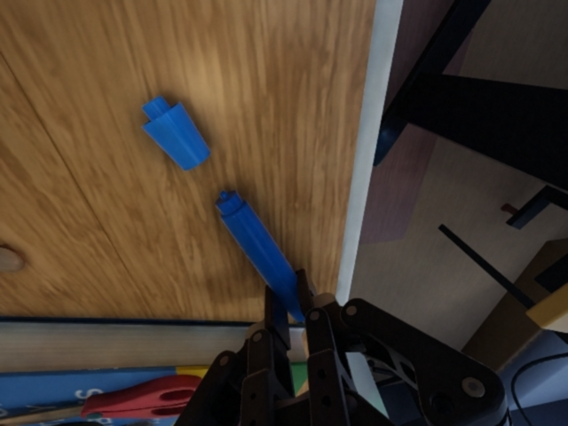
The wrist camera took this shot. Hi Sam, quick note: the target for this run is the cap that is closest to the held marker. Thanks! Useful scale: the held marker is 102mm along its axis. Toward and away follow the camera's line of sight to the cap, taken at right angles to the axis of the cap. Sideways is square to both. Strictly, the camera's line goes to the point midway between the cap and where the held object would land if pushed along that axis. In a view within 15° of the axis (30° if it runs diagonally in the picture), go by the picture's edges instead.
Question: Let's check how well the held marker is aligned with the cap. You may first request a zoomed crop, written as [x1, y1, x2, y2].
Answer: [150, 90, 310, 250]
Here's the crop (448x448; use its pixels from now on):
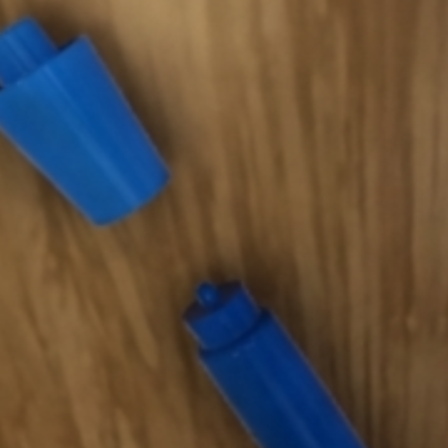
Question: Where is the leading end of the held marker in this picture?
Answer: (200, 283)
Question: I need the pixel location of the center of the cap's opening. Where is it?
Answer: (132, 198)
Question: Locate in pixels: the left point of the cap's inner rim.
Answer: (98, 222)
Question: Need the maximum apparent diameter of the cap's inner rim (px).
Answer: 83 px
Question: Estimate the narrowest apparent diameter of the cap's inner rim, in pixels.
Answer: 20 px
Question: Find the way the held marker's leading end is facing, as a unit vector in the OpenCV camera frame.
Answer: [-0.44, -0.77, -0.47]
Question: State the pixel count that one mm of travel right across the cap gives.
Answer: 6.4
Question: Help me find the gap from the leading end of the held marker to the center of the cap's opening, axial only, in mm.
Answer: 19.3 mm
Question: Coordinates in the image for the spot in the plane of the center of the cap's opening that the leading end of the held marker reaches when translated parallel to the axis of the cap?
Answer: (130, 194)
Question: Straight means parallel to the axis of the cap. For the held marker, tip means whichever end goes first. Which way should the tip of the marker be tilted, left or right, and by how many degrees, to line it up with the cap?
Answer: Left, 3 degrees
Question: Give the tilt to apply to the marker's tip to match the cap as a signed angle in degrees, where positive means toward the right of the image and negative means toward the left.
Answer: -3°
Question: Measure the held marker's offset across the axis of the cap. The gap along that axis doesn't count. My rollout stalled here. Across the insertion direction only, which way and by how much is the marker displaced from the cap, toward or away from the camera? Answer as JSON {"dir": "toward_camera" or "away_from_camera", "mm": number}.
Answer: {"dir": "away_from_camera", "mm": 3.6}
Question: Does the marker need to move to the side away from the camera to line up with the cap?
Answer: No
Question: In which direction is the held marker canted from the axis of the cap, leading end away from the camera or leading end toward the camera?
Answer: Away
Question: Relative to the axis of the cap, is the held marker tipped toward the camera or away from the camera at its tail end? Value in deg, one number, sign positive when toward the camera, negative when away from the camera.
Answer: 5
